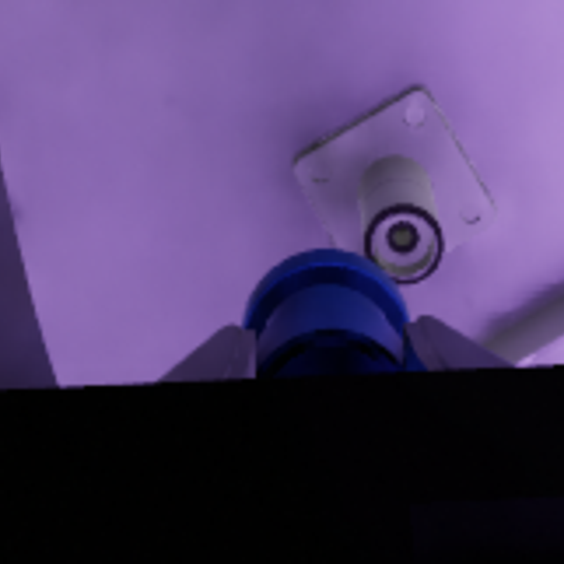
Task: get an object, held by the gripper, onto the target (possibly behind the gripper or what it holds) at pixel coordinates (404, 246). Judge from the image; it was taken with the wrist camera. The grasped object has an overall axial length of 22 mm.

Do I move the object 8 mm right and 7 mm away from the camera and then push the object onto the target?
Yes. It's already straight, so go ahead.
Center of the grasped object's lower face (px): [326, 331]
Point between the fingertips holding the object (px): [321, 367]
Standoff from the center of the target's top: 33 mm
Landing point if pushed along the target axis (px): [318, 188]
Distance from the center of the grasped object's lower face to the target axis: 11 mm
